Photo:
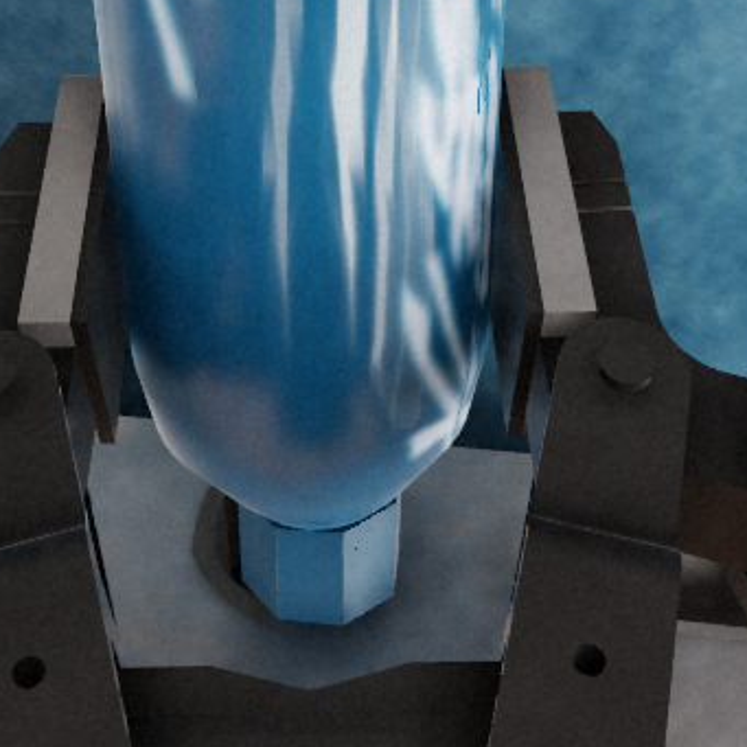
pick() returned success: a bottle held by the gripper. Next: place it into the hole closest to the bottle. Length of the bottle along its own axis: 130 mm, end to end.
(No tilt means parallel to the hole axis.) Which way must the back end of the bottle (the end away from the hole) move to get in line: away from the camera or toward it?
Toward it
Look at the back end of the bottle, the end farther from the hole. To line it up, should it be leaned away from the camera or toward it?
Toward it
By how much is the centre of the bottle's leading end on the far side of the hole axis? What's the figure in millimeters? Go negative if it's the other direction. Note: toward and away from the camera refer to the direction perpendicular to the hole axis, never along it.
-7
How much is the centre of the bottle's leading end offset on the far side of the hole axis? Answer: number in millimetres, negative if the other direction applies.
-7
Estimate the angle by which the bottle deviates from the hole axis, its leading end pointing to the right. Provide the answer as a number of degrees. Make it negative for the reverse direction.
0
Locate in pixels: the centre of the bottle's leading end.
[321, 565]
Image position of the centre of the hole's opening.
[295, 530]
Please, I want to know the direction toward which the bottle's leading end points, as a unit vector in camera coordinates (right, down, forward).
[0.02, 0.87, 0.49]
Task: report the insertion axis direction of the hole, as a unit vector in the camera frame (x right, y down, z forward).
[0.02, 0.78, 0.62]
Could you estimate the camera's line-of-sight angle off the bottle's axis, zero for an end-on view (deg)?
45
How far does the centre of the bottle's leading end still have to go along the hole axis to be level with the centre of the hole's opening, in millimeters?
2 mm
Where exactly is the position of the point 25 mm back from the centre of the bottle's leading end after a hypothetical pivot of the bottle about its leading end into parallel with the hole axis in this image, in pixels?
[317, 441]
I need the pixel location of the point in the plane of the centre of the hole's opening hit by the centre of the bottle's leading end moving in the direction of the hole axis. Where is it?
[321, 573]
